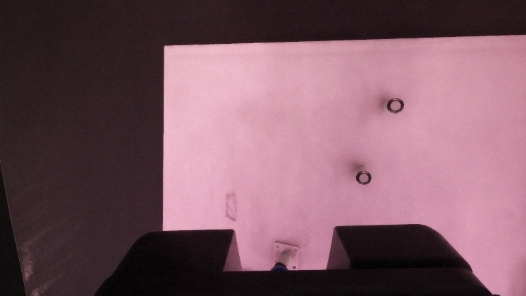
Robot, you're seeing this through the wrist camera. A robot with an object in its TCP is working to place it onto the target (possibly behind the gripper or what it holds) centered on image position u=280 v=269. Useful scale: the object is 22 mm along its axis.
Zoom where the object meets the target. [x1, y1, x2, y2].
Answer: [220, 196, 320, 296]
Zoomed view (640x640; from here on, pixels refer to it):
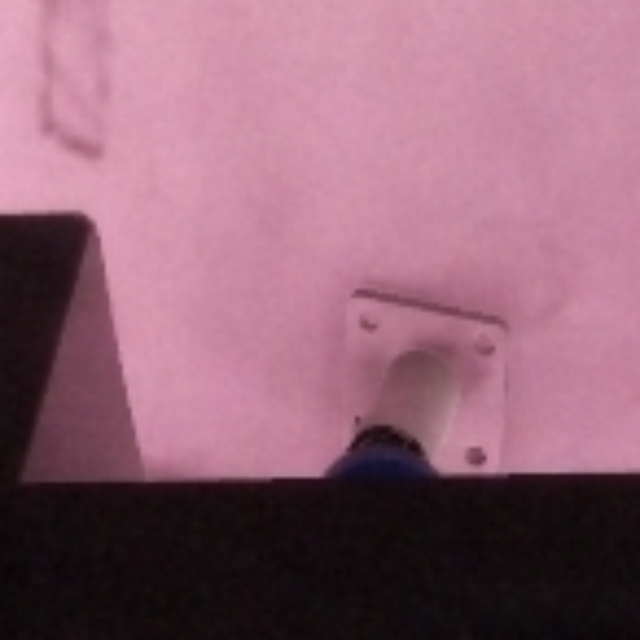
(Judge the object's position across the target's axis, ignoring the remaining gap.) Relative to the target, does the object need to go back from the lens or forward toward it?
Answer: Forward toward the lens, 3.6 mm.
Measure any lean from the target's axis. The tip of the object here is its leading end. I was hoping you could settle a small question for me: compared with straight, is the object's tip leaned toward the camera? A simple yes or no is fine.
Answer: No
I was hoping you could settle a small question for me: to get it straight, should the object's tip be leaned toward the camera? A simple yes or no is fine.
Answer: Yes
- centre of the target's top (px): (387, 469)
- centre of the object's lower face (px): (382, 519)
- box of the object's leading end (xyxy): [307, 442, 457, 597]
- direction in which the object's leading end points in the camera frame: [0.04, 0.07, 1.00]
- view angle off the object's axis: 23°
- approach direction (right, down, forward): [0.30, -0.10, 0.95]
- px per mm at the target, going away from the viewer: 9.2
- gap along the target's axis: 2.2 mm
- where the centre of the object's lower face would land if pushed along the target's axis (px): (387, 506)
